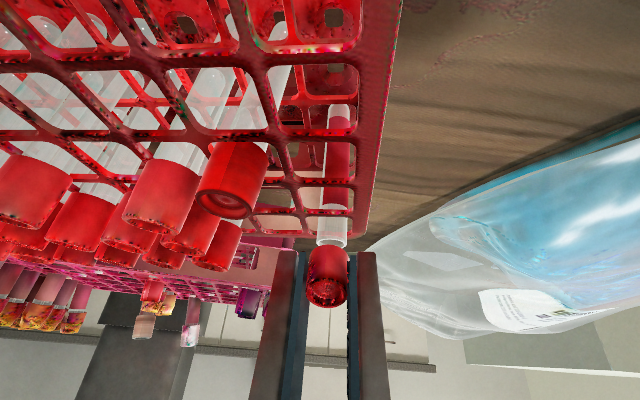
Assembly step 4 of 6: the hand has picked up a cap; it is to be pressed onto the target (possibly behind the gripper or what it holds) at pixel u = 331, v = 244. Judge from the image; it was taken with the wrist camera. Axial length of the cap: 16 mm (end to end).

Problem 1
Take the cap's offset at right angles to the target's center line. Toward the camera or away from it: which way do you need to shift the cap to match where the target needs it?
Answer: Toward

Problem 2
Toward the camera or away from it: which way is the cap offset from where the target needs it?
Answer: Away

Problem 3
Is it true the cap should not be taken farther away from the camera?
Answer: Yes

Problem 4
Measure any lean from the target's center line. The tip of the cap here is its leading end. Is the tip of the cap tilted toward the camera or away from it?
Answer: away

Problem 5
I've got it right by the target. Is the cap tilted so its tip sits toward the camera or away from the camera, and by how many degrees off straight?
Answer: Tip away from the camera, 28°
